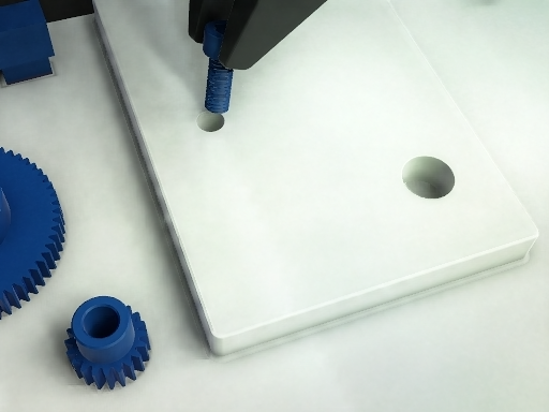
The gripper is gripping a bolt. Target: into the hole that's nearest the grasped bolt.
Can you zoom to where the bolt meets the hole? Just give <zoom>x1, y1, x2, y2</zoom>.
<zoom>170, 50, 290, 170</zoom>
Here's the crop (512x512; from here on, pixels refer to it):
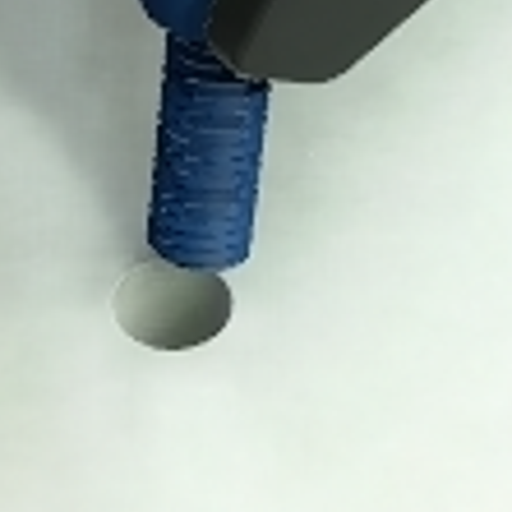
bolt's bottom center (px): (198, 245)
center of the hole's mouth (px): (172, 302)
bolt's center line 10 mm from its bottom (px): (210, 131)
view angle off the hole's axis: 41 degrees
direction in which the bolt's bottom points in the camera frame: [-0.14, 0.77, 0.62]
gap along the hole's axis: 2.5 mm
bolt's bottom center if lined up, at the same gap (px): (171, 281)
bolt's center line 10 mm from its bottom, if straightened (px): (196, 155)
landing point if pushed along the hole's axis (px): (198, 266)
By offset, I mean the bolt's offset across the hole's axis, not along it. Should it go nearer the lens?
Yes
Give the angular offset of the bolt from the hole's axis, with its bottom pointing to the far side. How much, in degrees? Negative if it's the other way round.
-16
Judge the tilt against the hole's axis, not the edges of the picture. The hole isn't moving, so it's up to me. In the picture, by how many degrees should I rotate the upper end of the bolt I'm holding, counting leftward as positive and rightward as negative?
7°
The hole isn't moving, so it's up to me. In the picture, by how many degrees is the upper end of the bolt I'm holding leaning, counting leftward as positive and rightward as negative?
-7°
